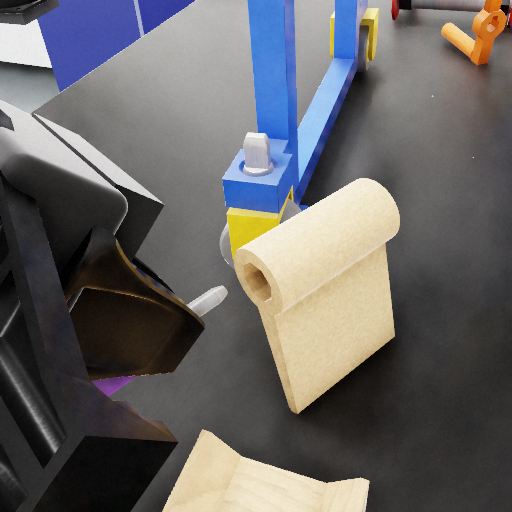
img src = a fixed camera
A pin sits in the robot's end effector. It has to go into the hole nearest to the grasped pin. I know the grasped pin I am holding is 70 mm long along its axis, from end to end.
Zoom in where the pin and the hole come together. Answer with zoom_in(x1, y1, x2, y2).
zoom_in(160, 200, 290, 330)
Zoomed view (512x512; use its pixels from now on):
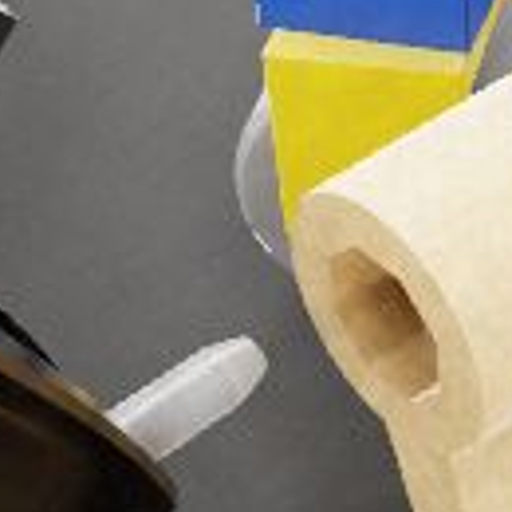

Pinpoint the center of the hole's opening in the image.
(383, 324)

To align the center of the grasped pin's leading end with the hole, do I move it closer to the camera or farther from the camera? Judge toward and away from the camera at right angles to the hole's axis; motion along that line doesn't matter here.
Closer

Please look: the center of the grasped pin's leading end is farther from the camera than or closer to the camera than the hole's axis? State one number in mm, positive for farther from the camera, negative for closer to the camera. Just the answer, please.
7.1

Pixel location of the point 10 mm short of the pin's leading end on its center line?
(167, 413)

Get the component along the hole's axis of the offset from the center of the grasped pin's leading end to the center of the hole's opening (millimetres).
9.0

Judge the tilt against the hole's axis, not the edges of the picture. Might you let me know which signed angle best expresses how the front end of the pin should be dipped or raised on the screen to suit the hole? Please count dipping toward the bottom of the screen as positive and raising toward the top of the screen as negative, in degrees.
+2°

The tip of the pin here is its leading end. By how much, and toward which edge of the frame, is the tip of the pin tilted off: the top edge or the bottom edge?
2° toward the top edge

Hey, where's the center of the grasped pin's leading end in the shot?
(256, 352)

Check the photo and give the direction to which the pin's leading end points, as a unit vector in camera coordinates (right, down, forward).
[0.77, -0.52, 0.37]

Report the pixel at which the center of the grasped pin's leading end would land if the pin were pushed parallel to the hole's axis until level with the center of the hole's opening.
(332, 305)

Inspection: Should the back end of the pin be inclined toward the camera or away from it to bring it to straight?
The back end should be inclined 5° toward the camera.

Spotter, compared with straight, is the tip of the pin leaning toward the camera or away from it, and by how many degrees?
Toward the camera, 5°

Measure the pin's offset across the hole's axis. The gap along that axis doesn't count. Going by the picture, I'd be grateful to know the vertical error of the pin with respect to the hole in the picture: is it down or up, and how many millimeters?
Up, 3.9 mm

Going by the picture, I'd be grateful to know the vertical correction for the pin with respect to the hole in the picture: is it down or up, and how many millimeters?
Down, 3.9 mm

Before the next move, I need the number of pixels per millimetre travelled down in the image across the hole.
11.1
